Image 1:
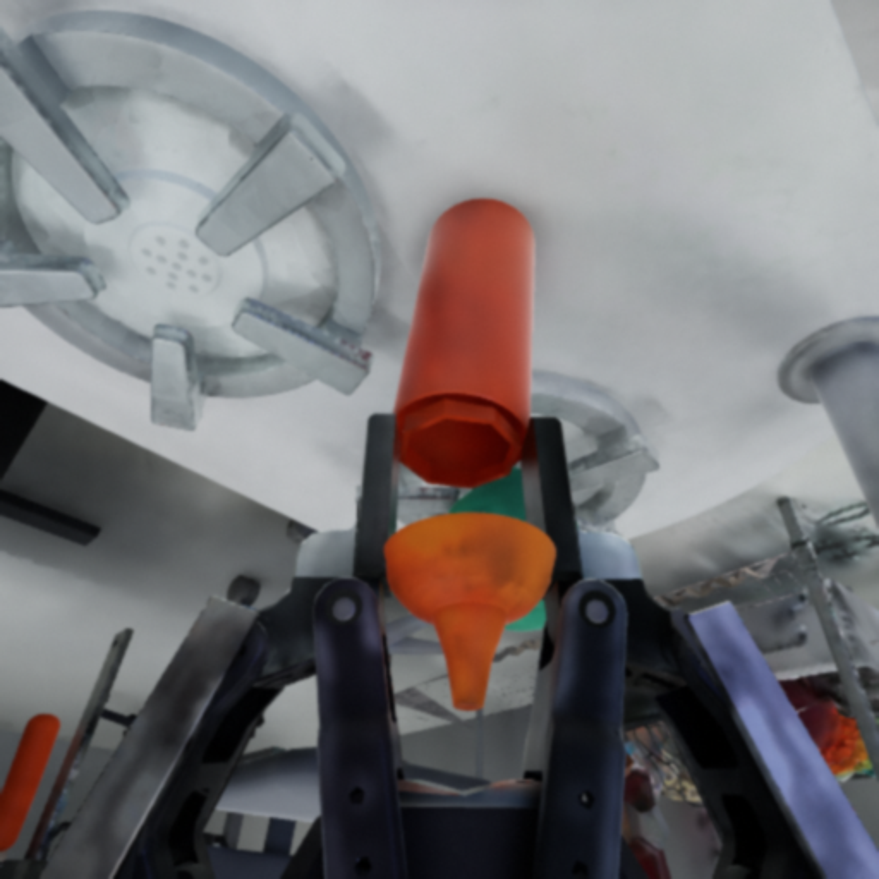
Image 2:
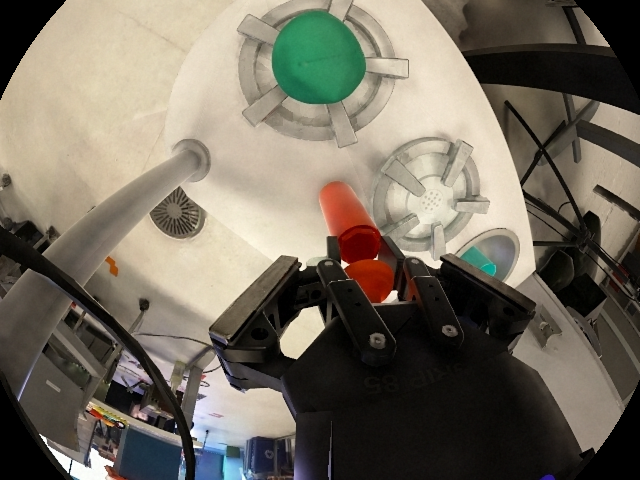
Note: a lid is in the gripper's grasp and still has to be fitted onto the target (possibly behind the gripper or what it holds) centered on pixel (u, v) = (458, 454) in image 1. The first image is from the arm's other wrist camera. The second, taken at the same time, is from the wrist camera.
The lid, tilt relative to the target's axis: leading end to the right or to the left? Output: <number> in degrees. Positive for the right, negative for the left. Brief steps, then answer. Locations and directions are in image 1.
Leading end at (468, 556)
20 mm back along its center line: (473, 654)
If it were straight, that would be at (467, 654)
The difference has a component of 5.9 px to the right
At about 5.45 px/mm, that's 5.9 / 5.45 = 1.1 mm
Its back end leans asin(1.1 / 20) = 3° that way, so its leading end points to the left
=> -3

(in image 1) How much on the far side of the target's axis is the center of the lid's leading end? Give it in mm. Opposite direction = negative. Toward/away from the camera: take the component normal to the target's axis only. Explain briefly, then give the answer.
Image 1: leading end at (468, 556), target at (458, 454)
Image 2: leading end at (365, 281), target at (360, 249)
Let g be the gap along the axis, d the offset away from image 1's camera, and s the offset to the right in image 1
s ≈ 2.5 mm
In image 1 it looks 20.9 mm out along the axis: 0.8 g + 0.61 d - 0.01 s = 20.9
In image 2 it looks 19.3 mm out along the axis: 0.62 g - 0.74 d - 0.26 s = 19.3
Solving: g = 28.5 mm, d = -3.1 mm
=> -3.1

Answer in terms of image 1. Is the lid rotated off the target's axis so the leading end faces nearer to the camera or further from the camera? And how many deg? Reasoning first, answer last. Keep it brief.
Leading end at (468, 556)
20 mm back along its center line: (473, 654)
If it were straight, that would be at (467, 654)
The difference has a component of 0.3 px nearer to the camera
At about 1.87 px/mm, that's 0.3 / 1.87 = 0.2 mm
Its back end leans asin(0.2 / 20) = 1° that way, so its leading end points further from the camera
=> 1 degree further
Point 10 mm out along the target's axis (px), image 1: (458, 489)
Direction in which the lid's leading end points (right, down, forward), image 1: [-0.01, -0.77, 0.63]
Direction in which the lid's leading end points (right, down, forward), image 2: [-0.01, -0.56, 0.83]
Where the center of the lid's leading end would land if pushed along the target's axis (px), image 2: (356, 252)
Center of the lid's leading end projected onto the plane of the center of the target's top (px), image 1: (469, 446)
